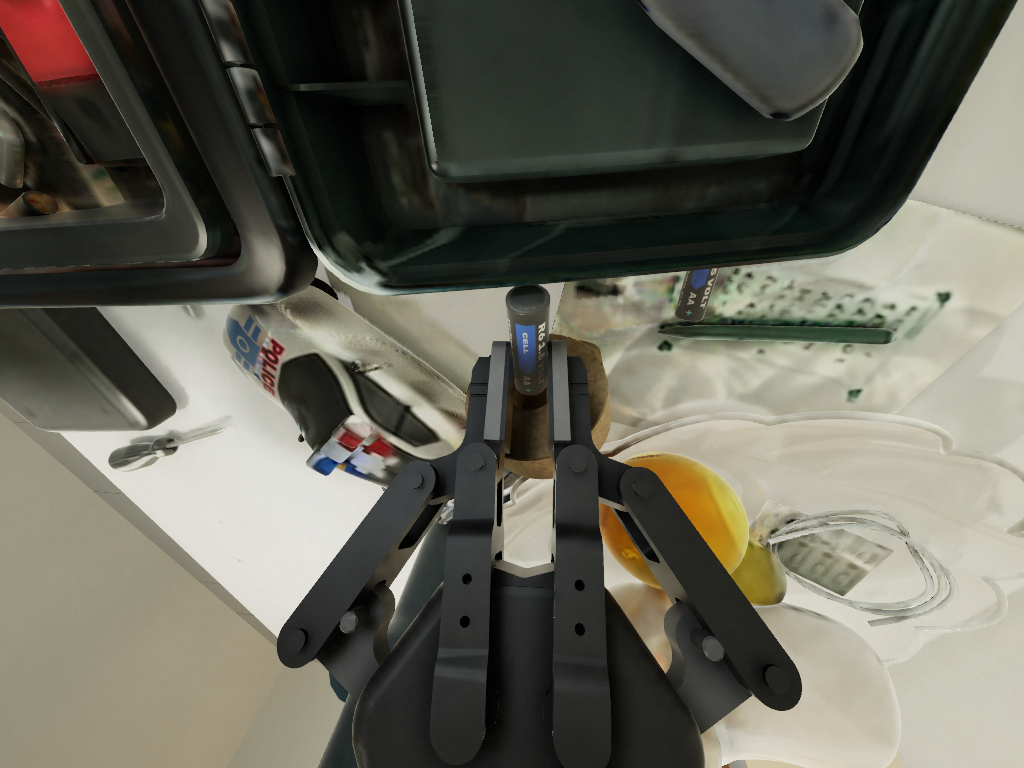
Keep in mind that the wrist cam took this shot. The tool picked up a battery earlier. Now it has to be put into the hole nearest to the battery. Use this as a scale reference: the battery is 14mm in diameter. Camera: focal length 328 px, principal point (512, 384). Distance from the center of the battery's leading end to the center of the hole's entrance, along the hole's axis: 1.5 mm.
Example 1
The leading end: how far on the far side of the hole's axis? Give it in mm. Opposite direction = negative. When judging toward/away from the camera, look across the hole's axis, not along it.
2.2
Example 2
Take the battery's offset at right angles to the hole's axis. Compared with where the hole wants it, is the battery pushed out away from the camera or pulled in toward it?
Pushed out
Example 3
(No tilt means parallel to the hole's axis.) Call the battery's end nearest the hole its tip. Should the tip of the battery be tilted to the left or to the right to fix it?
The tip should be tilted to the right.
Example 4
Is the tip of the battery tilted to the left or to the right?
The tip is tilted to the left.
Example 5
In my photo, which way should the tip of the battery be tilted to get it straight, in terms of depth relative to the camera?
Toward the camera
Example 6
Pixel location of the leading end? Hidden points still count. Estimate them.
(530, 383)
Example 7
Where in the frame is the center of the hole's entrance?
(532, 389)
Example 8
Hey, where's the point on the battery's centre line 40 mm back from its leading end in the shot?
(528, 318)
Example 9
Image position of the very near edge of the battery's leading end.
(536, 396)
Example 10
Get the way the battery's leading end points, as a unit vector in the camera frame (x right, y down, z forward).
[0.07, 0.54, 0.84]
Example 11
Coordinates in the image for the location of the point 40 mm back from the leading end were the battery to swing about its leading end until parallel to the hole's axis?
(501, 321)
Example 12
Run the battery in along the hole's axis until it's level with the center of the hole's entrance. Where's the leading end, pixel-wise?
(531, 385)
